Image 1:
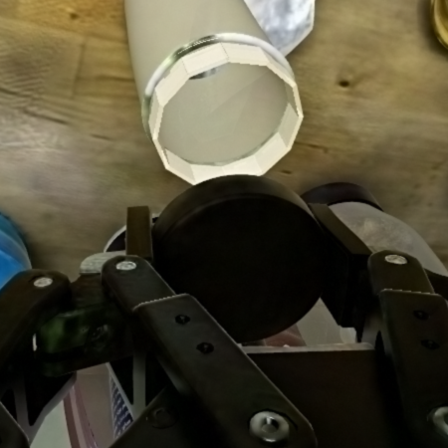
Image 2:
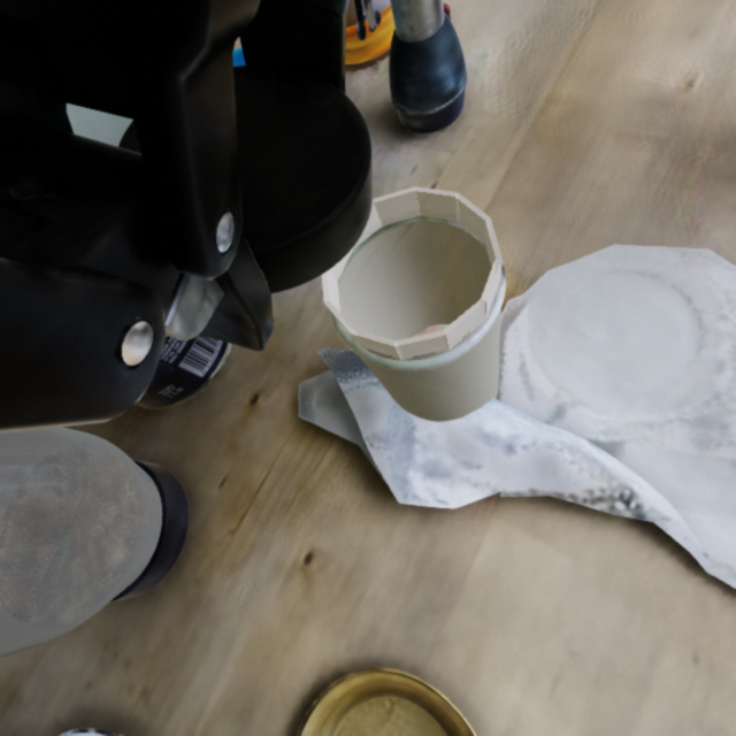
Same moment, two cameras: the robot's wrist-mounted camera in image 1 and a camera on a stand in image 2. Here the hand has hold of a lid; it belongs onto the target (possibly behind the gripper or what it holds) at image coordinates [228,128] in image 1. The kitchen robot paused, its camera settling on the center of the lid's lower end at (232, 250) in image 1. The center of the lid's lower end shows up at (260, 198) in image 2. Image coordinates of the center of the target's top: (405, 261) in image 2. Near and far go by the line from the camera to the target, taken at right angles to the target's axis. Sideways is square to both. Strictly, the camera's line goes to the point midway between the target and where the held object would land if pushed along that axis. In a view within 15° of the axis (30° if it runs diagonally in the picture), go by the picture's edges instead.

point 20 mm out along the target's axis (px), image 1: (246, 169)
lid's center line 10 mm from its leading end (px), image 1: (239, 269)
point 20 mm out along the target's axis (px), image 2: (387, 205)
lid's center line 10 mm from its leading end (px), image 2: (247, 161)
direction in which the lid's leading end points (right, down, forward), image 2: [0.02, 0.35, 0.94]
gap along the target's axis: 20.6 mm
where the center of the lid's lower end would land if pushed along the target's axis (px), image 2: (299, 252)
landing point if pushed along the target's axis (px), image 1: (217, 205)
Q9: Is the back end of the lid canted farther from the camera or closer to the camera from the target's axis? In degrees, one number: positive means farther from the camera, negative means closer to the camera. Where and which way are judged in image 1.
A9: -14.2
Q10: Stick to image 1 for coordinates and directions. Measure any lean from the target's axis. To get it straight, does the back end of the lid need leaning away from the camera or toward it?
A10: Away from the camera
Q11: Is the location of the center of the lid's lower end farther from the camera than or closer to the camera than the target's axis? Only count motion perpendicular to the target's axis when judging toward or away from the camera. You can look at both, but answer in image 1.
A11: farther
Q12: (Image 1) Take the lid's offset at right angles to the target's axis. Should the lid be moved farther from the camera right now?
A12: No
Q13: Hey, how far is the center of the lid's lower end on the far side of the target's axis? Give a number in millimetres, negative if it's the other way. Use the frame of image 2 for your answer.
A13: +19.1
